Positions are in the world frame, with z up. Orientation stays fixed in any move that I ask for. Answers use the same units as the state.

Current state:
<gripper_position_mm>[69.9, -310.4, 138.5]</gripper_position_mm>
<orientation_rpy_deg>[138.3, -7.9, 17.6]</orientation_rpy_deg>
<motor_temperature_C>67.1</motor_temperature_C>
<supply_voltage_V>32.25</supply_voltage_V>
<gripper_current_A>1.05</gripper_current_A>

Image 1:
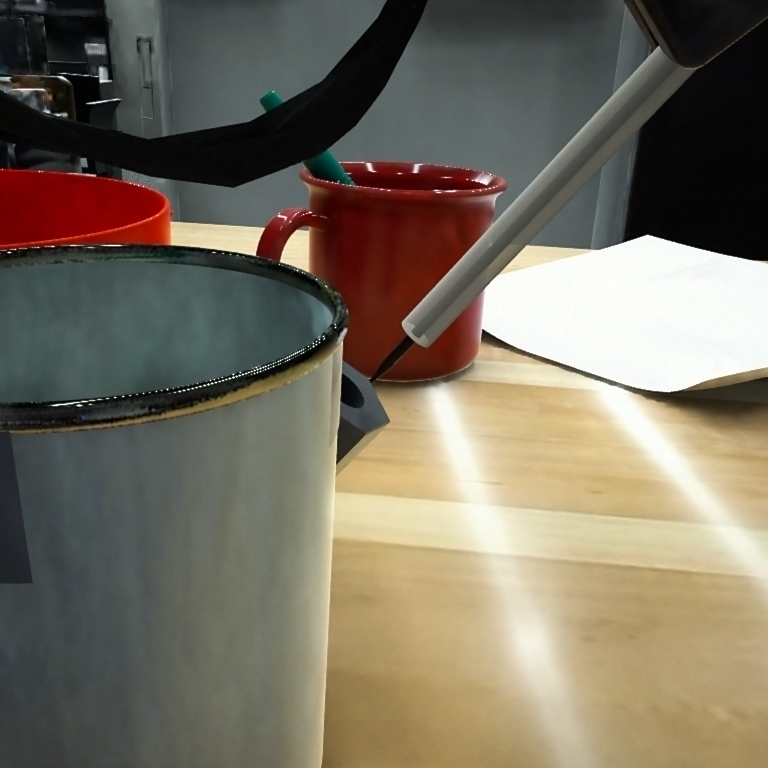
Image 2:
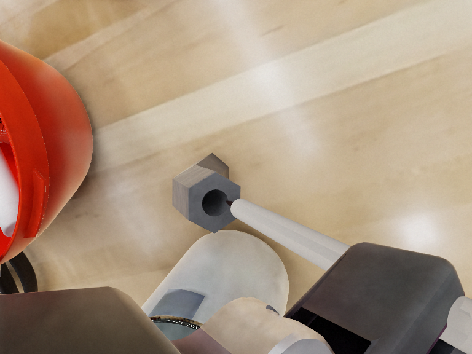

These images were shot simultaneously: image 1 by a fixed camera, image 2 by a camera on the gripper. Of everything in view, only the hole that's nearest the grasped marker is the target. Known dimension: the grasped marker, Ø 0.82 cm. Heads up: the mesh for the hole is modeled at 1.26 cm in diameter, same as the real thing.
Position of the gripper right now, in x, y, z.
[69.9, -310.4, 138.5]
